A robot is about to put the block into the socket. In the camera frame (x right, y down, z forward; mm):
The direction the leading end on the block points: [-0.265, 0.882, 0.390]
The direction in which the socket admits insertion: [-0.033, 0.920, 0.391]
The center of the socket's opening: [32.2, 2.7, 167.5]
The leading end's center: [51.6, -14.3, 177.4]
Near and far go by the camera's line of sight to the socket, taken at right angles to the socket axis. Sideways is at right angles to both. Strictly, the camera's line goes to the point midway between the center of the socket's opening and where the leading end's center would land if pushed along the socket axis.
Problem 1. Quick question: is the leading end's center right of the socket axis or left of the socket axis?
Right
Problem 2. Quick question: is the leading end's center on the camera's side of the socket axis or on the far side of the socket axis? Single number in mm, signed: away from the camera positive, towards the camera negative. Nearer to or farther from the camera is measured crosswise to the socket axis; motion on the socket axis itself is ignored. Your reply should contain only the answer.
20.2
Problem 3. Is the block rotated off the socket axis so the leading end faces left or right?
Left
